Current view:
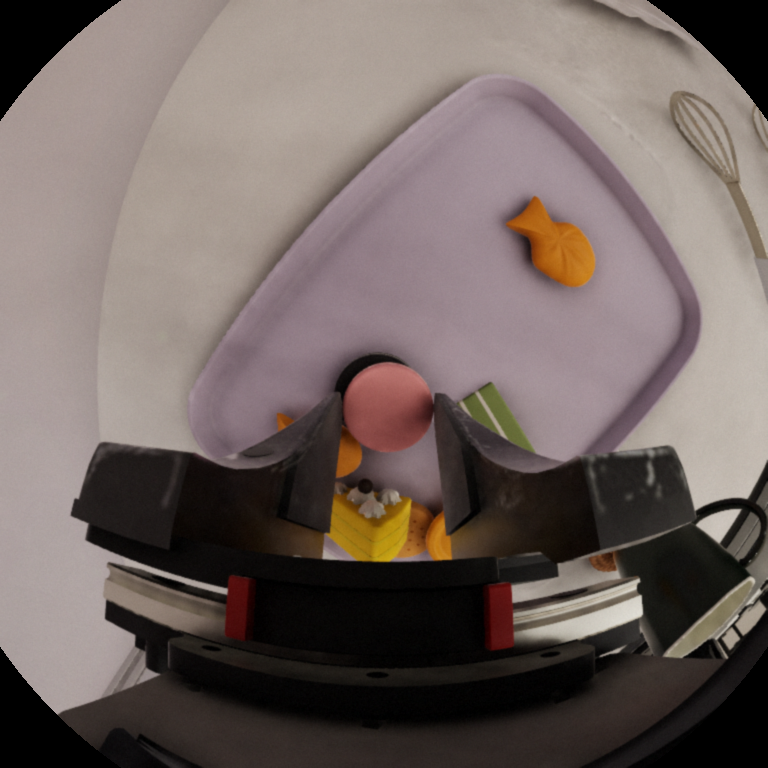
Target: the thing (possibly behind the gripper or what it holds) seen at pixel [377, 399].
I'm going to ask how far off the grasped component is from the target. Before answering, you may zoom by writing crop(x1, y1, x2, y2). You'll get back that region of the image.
crop(300, 310, 510, 520)
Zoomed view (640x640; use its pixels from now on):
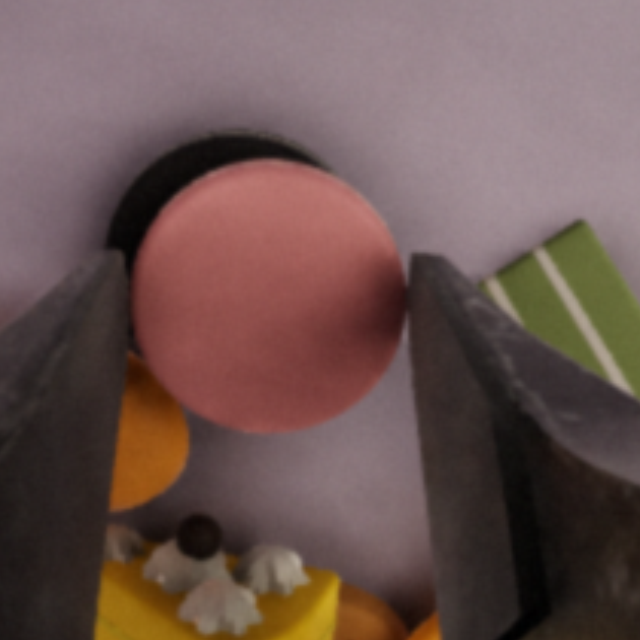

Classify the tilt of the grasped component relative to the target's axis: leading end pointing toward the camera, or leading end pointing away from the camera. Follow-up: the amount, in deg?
away, 4°

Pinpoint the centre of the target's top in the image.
[234, 272]

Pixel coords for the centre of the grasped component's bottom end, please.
[269, 289]

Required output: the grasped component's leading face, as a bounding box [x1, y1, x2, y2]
[139, 158, 400, 411]

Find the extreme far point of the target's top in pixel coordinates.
[211, 392]

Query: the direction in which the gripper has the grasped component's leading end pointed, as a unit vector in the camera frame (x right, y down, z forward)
[0.03, -0.20, 0.98]

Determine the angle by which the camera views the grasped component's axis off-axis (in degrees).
15°

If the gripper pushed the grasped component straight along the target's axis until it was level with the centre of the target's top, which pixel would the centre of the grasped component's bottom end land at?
[270, 279]

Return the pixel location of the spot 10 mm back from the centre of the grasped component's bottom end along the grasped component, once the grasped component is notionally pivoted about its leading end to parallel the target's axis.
[266, 309]
